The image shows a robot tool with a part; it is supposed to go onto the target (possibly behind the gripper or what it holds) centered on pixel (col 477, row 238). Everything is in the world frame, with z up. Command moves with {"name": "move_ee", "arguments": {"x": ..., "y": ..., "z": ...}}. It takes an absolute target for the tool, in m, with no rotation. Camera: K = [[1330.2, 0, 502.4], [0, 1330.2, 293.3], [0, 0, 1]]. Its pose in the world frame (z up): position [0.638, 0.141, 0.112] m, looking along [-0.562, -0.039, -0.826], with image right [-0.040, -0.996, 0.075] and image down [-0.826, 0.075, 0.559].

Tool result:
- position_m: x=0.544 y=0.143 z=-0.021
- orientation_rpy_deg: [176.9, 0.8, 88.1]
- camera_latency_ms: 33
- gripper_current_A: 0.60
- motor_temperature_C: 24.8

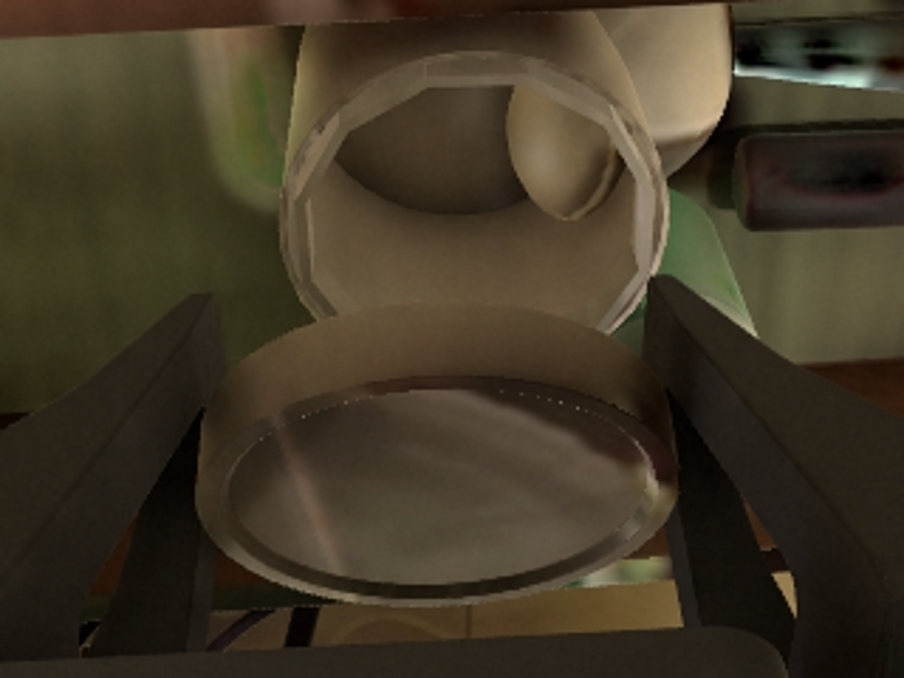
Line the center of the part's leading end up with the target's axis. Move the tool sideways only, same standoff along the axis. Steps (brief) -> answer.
Now at x=0.544 y=0.143 z=-0.021
Move by x=0.009 y=-0.007 z=0.000
x: 0.544 + 0.009 = 0.553
y: 0.143 - 0.007 = 0.136
z: -0.021 + 0.000 = -0.021
Answer: {"name": "move_ee", "arguments": {"x": 0.553, "y": 0.136, "z": -0.021}}
